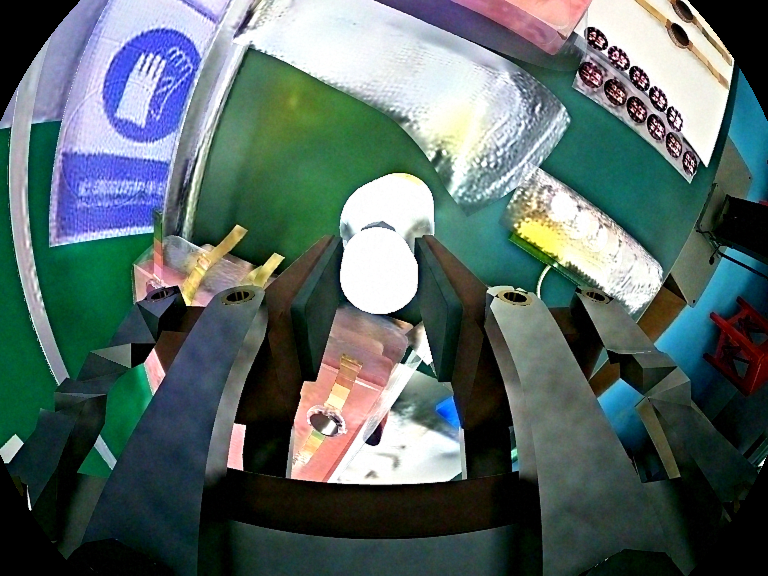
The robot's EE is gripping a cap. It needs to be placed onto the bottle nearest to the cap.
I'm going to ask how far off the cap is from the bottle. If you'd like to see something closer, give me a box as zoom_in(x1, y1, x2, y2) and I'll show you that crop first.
zoom_in(320, 170, 470, 320)
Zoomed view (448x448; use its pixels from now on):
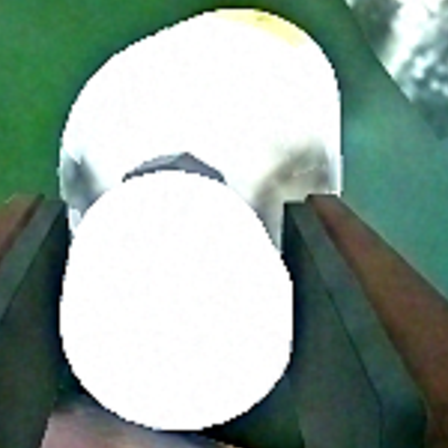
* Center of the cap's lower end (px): x=171, y=273
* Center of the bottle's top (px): x=161, y=221
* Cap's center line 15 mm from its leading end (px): x=171, y=311
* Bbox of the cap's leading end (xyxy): [68, 171, 274, 368]
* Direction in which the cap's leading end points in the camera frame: [-0.02, -0.39, 0.92]
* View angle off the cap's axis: 17°
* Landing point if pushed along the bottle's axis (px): x=236, y=195
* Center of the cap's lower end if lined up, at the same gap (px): x=69, y=307

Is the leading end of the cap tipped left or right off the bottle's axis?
Left

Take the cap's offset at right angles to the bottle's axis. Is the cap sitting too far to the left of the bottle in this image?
No

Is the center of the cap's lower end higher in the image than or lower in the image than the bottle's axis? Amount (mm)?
Higher, 5.9 mm
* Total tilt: 14°
